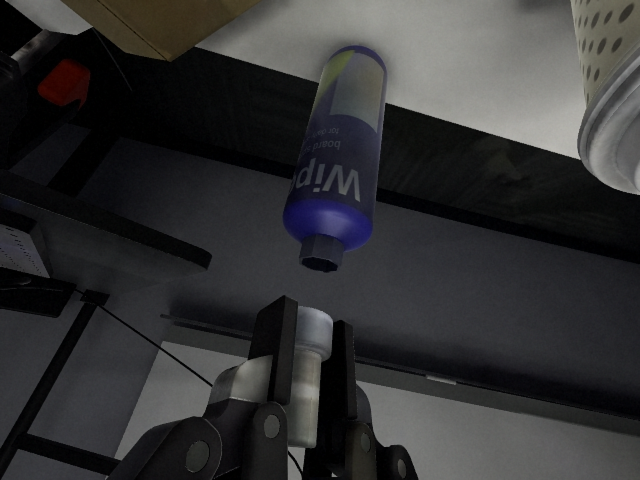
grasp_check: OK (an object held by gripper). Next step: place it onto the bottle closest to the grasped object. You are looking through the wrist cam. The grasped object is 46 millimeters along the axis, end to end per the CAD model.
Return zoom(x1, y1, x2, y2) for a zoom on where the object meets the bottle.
zoom(170, 160, 460, 450)
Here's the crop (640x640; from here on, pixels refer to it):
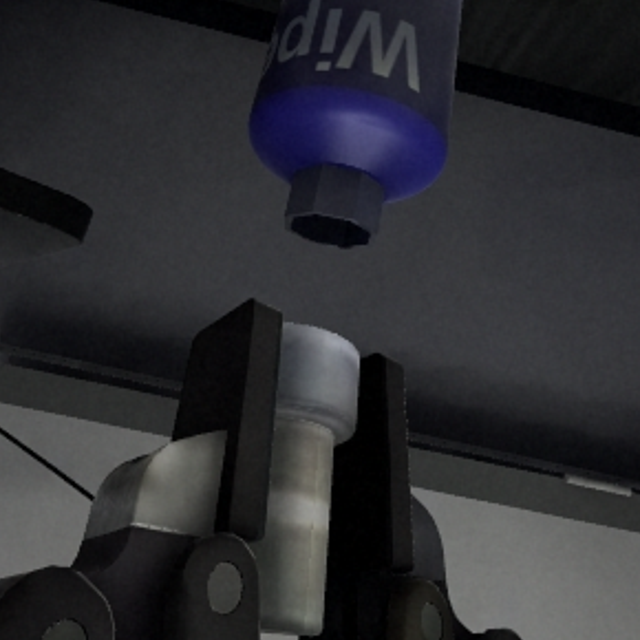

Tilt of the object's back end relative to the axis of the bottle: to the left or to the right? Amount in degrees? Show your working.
Leading end at (291, 353)
30 mm back along its center line: (272, 517)
If it were straight, that would be at (258, 516)
The difference has a component of 14.9 px to the right
At about 5.5 px/mm, that's 14.9 / 5.5 = 2.7 mm
Its back end leans asin(2.7 / 30) = 5° that way, so its leading end points to the left
Answer: Right, 5 degrees

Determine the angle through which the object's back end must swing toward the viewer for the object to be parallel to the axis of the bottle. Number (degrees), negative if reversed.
-16

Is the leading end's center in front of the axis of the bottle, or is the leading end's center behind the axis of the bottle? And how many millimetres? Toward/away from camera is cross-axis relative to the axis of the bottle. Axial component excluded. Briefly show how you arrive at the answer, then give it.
Leading end at (291, 353), bottle at (329, 231)
Gap along the axis ≈ 29.1 mm
Pushed straight on, it lands at (317, 225)
Its miss has a component of 3.2 px toward the viewer
Scale that way ≈ 1.45 px/mm
Offset = 3.2 / 1.45 = 2.2 mm
Answer: In front, 2.2 mm
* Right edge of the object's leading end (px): (359, 361)
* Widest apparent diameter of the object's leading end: 137 px
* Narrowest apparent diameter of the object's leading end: 57 px
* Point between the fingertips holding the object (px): (298, 348)
